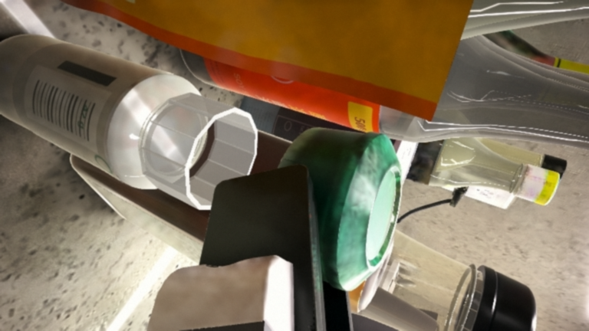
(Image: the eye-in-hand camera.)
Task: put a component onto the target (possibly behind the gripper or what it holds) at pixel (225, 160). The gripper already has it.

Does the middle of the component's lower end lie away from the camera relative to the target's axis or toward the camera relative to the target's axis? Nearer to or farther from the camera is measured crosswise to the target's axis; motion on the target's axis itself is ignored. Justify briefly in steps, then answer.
Leading end at (305,196), target at (225,160)
Gap along the axis ≈ 28.5 mm
Pushed straight on, it lands at (227,163)
Its miss has a component of 2.8 px away from the camera
Scale that way ≈ 1.85 px/mm
Offset = 2.8 / 1.85 = 1.5 mm
Answer: away
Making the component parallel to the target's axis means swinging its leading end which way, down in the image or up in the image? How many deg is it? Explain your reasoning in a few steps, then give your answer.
Leading end at (305,196)
20 mm back along its center line: (374,213)
If it were straight, that would be at (372,224)
The difference has a component of 11.3 px up in the image
At about 3.93 px/mm, that's 11.3 / 3.93 = 2.9 mm
Its tail end leans asin(2.9 / 20) = 8° that way, so its leading end points down in the image
Answer: up, 8°
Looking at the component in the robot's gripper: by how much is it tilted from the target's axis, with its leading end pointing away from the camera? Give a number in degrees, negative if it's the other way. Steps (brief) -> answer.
Leading end at (305,196)
20 mm back along its center line: (374,213)
If it were straight, that would be at (372,224)
The difference has a component of 1.4 px toward the camera
At about 0.63 px/mm, that's 1.4 / 0.63 = 2.2 mm
Its tail end leans asin(2.2 / 20) = 6° that way, so its leading end points away from the camera
Answer: 6
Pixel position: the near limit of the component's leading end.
(269,182)
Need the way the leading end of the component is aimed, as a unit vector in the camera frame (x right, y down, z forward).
[-0.85, -0.17, 0.49]
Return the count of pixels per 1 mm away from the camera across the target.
1.9
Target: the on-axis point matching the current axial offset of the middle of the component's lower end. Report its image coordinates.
(304,194)
